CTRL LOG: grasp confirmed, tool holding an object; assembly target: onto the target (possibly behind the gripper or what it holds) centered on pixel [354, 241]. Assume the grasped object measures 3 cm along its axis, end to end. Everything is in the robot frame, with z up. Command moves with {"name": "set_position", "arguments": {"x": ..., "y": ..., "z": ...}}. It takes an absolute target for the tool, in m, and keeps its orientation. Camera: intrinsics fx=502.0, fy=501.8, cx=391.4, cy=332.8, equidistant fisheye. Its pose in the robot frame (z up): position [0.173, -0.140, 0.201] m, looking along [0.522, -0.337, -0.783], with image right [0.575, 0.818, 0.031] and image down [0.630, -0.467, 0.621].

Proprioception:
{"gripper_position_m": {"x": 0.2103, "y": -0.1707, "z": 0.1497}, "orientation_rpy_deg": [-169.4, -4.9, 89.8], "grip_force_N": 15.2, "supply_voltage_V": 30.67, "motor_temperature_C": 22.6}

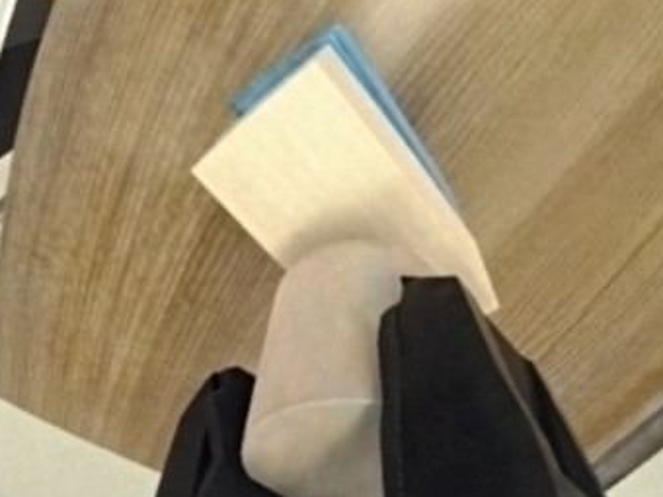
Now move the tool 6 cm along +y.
{"name": "set_position", "arguments": {"x": 0.2103, "y": -0.1107, "z": 0.1497}}
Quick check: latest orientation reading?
[-169.4, -4.9, 89.8]
